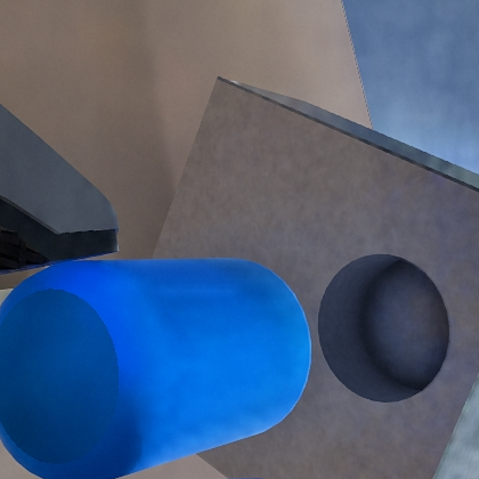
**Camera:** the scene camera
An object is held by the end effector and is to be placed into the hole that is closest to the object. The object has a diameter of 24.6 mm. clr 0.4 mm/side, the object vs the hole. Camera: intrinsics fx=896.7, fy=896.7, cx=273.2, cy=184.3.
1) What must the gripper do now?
Tilt the object's rear end 4 degrees further from the camera, pivoting on its leading end. Move the object 3.5 mm nearer to the camera. Then slide it straight in.
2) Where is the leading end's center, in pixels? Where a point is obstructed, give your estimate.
(233, 346)
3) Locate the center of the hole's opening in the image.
(380, 327)
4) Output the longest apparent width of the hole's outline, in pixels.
149 px
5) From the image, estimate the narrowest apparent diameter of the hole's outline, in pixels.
130 px
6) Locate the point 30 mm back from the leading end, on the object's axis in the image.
(89, 369)
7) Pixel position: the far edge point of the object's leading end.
(162, 354)
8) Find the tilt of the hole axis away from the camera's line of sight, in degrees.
28 degrees
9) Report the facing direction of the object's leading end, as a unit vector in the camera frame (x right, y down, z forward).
[0.49, 0.07, 0.87]
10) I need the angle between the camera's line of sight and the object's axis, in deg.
33 degrees
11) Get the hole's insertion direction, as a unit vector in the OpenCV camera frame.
[0.56, 0.08, 0.82]
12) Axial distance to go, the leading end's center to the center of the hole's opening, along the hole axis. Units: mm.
37.9 mm
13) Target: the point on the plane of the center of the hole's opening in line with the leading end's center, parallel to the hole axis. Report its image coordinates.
(363, 330)
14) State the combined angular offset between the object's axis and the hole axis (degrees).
5 degrees
